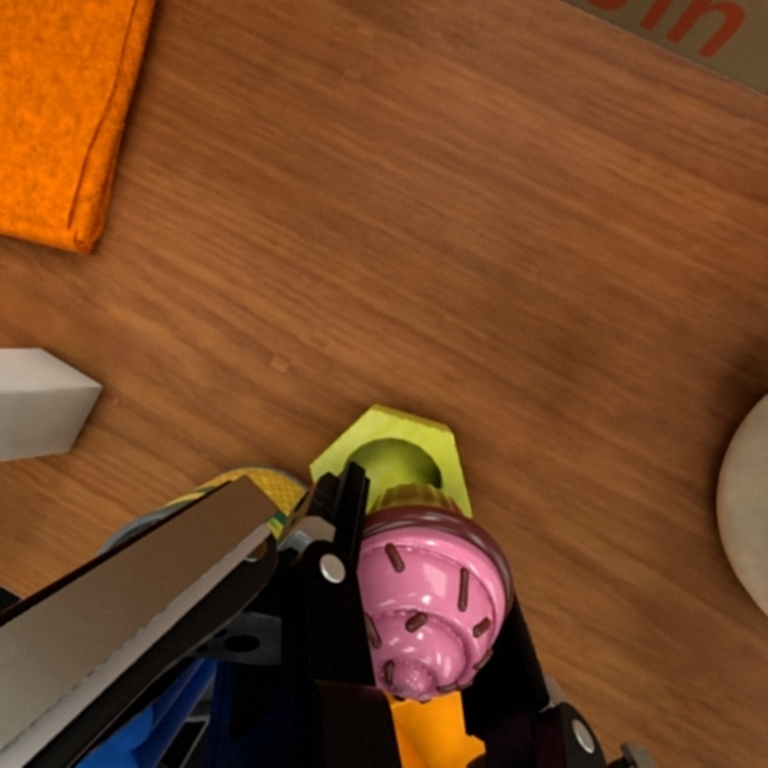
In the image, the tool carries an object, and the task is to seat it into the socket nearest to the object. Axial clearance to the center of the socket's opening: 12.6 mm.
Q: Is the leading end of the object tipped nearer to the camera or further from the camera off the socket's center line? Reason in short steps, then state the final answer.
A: Leading end at (414, 523)
50 mm back along its center line: (417, 682)
If it were straight, that would be at (417, 617)
The difference has a component of 72.9 px further from the camera
At about 4.69 px/mm, that's 72.9 / 4.69 = 15.5 mm
Its back end leans asin(15.5 / 50) = 18° that way, so its leading end points nearer to the camera
Answer: nearer
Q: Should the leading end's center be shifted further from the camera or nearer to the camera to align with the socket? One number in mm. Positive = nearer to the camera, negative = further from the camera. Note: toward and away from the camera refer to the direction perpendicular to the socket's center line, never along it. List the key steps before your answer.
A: Leading end at (414, 523), socket at (389, 491)
Gap along the axis ≈ 12.6 mm
Pushed straight in, it lands at (413, 509)
Its miss has a component of 16.4 px further from the camera
Scale that way ≈ 2.69 px/mm
Offset = 16.4 / 2.69 = 6.1 mm
Answer: 6.1
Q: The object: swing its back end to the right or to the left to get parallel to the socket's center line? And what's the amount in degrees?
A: left, 1°
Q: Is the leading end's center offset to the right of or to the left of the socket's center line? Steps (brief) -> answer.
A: Leading end at (414, 523), socket at (389, 491)
Gap along the axis ≈ 12.6 mm
Pushed straight in, it lands at (413, 509)
Its miss has a component of 24.6 px to the right
Scale that way ≈ 2.72 px/mm
Offset = 24.6 / 2.72 = 9.0 mm
Answer: right
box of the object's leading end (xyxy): [364, 481, 464, 561]
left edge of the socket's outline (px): (335, 488)
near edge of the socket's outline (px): (392, 437)
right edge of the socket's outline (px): (445, 495)
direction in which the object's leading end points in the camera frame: [0.06, -0.33, 0.94]
